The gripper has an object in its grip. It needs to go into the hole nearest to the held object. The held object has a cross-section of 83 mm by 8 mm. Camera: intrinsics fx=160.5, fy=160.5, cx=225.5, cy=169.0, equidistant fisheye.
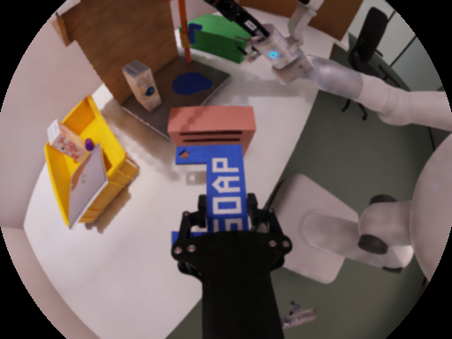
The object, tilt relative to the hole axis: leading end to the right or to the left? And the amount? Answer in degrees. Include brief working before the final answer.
Leading end at [209, 146]
50 mm back along its center line: [208, 184]
If it were straight, that would be at [209, 185]
The difference has a component of 0.6 px to the left
At about 0.86 px/mm, that's 0.6 / 0.86 = 0.7 mm
Its back end leans asin(0.7 / 50) = 1° that way, so its leading end points to the right
=> 1° right
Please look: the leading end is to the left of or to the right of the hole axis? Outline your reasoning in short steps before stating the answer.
Leading end at [209, 146], hole at [210, 133]
Gap along the axis ≈ 20.1 mm
Pushed straight in, it lands at [208, 132]
Its miss has a component of 2.0 px to the left
Scale that way ≈ 0.75 px/mm
Offset = 2.0 / 0.75 = 2.7 mm
=> left
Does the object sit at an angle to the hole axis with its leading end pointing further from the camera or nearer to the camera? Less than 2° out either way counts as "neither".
further
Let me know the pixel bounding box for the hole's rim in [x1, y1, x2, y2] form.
[179, 131, 242, 135]
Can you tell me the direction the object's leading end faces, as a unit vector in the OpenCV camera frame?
[-0.04, -0.92, 0.39]
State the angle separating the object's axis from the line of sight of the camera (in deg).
59
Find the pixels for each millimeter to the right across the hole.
0.8
